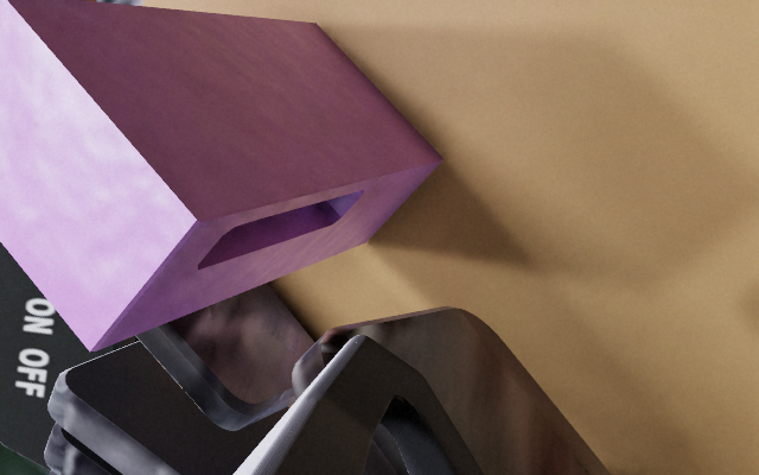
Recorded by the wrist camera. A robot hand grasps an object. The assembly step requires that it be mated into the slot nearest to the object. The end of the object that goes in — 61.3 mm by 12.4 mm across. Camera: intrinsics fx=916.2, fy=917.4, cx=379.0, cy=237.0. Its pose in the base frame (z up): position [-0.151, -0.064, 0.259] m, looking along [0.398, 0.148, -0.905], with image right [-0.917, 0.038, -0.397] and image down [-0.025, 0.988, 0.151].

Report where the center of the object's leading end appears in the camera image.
(381, 328)

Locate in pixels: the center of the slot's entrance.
(290, 225)

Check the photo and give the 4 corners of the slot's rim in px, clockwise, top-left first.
(229, 227), (367, 188), (335, 224), (191, 272)

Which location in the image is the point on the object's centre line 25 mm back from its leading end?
(462, 436)

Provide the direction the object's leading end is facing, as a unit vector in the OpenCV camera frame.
[-0.58, -0.74, 0.32]

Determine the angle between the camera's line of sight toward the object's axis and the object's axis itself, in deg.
76°

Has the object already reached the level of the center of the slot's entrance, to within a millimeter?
No

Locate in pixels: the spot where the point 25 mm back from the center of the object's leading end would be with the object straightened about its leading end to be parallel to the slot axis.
(471, 429)

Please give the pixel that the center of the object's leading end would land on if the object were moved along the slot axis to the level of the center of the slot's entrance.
(268, 201)

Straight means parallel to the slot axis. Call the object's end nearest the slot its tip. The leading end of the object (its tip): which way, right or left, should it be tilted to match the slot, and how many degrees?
Left, 4°

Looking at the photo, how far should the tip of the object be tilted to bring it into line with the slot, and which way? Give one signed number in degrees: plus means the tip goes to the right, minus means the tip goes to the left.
-4°

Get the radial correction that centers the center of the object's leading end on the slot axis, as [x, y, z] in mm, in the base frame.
[8.6, 8.2, -23.6]

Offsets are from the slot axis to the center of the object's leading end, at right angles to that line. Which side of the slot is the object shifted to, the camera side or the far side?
The camera side, 26.4 mm.

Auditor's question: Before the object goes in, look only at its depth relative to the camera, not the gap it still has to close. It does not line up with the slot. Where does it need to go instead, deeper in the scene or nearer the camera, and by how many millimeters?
Deeper in the scene, 26.4 mm

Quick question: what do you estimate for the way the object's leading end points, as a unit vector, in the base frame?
[0.68, -0.71, -0.17]

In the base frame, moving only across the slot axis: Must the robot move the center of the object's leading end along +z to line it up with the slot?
No

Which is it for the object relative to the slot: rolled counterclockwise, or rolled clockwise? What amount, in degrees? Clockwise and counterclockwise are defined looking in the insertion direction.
Clockwise, 1°

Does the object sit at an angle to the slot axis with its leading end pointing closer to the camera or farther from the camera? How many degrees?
Farther, 9°

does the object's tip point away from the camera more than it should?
yes

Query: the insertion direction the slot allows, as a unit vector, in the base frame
[0.69, -0.72, 0.00]
